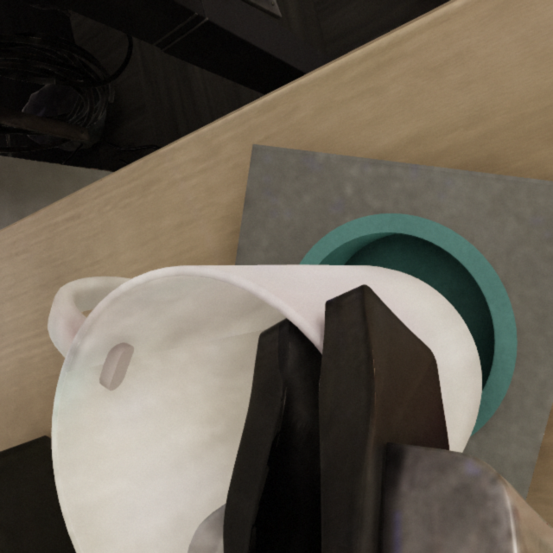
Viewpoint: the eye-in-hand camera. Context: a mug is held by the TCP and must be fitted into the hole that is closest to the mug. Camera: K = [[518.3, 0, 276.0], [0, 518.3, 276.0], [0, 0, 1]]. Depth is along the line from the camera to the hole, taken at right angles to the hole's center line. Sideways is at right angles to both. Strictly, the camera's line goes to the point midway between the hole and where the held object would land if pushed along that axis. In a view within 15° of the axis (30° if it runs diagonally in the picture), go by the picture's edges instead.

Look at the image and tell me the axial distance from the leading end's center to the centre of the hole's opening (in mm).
14.8 mm
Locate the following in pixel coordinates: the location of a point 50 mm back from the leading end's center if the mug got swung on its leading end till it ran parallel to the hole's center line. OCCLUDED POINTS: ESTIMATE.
[289, 422]
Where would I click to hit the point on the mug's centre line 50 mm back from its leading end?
[290, 423]
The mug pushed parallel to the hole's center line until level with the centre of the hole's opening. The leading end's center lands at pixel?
[388, 362]
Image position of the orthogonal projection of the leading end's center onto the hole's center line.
[367, 345]
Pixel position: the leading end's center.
[372, 372]
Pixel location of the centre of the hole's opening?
[384, 337]
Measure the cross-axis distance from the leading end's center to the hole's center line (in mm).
8.3 mm
